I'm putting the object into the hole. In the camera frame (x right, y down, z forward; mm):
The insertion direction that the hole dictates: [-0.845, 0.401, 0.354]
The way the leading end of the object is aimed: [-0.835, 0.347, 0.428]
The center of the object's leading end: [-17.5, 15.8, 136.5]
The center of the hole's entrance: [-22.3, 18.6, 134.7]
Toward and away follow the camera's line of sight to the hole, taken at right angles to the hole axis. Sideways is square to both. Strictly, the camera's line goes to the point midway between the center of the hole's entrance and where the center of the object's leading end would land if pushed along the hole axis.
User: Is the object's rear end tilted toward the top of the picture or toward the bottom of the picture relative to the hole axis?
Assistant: down
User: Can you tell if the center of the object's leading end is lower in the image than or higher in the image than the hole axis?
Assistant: higher
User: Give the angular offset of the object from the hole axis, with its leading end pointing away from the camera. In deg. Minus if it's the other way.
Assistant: 4.4
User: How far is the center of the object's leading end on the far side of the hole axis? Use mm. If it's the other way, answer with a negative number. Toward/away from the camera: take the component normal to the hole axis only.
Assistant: 3.6
